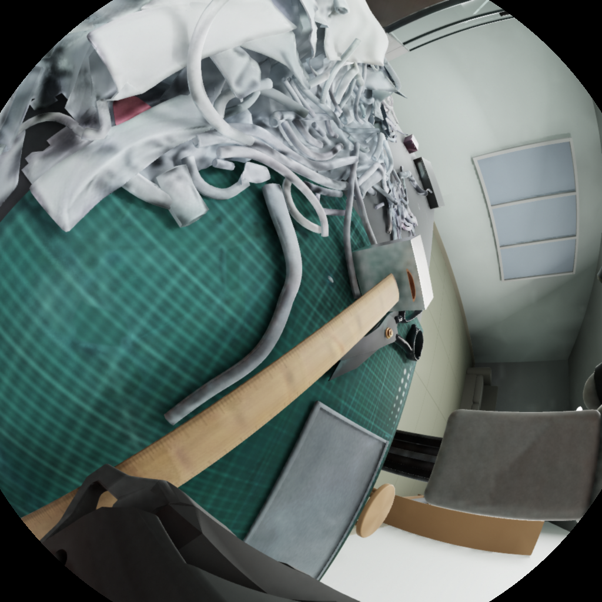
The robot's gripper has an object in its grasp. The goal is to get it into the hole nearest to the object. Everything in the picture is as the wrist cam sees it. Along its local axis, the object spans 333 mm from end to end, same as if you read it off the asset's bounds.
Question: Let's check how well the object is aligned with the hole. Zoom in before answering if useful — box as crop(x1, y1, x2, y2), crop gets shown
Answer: crop(330, 220, 450, 340)
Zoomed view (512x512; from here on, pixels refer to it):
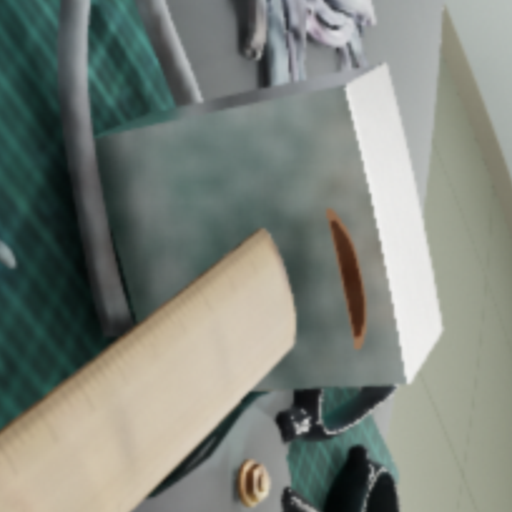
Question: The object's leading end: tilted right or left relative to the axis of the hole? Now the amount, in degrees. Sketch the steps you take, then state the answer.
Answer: Leading end at (282, 286)
50 mm back along its center line: (167, 393)
If it were straight, that would be at (177, 381)
The difference has a component of 8.3 px left
At about 5.44 px/mm, that's 8.3 / 5.44 = 1.5 mm
Its rear end leans asin(1.5 / 50) = 2° that way, so its leading end points right
Final answer: right, 2°
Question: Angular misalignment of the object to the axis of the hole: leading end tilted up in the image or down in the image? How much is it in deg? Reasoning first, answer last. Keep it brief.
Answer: Leading end at (282, 286)
50 mm back along its center line: (167, 393)
If it were straight, that would be at (177, 381)
The difference has a component of 15.0 px down in the image
At about 5.04 px/mm, that's 15.0 / 5.04 = 3.0 mm
Its rear end leans asin(3.0 / 50) = 3° that way, so its leading end points up in the image
Final answer: up, 3°
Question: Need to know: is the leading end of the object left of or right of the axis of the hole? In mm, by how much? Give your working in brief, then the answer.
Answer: Leading end at (282, 286), hole at (351, 279)
Gap along the axis ≈ 18.5 mm
Pushed straight in, it lands at (311, 259)
Its miss has a component of 43.3 px left
Scale that way ≈ 4.31 px/mm
Offset = 43.3 / 4.31 = 10.0 mm
Final answer: left, 10.0 mm
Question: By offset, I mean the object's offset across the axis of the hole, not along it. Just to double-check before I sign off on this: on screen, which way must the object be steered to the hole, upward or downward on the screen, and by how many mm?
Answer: Downward, 1.4 mm
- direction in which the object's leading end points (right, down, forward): [0.68, -0.41, 0.60]
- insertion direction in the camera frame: [0.66, -0.37, 0.65]
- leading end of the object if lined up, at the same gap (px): (325, 307)
